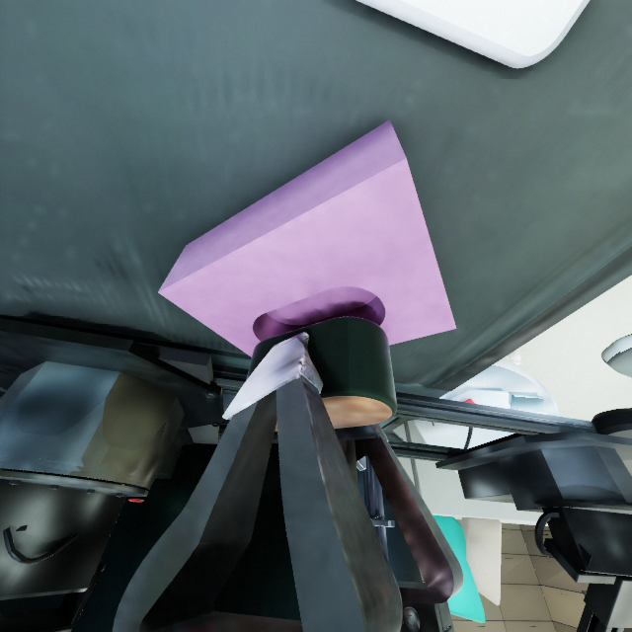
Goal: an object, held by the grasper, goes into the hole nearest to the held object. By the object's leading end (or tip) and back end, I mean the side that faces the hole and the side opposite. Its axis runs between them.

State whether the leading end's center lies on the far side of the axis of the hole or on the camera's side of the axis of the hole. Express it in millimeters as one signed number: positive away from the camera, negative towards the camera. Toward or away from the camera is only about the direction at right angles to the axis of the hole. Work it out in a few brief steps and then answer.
Leading end at [316, 347], hole at [315, 324]
Gap along the axis ≈ 10.7 mm
Pushed straight in, it lands at [317, 330]
Its miss has a component of 5.1 px away from the camera
Scale that way ≈ 1.17 px/mm
Offset = 5.1 / 1.17 = 4.4 mm
Final answer: 4.4
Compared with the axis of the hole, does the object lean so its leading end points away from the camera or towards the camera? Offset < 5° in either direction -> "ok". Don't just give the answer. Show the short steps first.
If it were straight, the object would be seen about 58° from end-on
It's seen about 58° from end-on
Its back end leans 58 - 58 = 0°
Final answer: ok
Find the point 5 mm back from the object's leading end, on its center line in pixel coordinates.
[316, 356]
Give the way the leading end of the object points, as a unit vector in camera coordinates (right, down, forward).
[0.06, -0.78, 0.63]
